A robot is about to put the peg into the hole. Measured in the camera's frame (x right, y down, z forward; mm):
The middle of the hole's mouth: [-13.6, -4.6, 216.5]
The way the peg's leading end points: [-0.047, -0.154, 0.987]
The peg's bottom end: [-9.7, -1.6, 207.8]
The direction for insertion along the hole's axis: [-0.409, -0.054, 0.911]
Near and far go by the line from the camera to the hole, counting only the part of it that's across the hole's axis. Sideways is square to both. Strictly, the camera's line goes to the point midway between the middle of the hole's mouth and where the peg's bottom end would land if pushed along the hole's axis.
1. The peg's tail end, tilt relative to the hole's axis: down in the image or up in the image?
Down
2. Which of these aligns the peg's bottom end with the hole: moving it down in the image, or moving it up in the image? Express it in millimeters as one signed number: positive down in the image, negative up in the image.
-2.5
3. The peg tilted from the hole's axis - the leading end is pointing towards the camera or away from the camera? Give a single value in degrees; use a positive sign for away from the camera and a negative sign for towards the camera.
+21
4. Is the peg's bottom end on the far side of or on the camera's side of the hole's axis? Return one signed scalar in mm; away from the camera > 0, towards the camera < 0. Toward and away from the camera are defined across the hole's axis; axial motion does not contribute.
+0.3
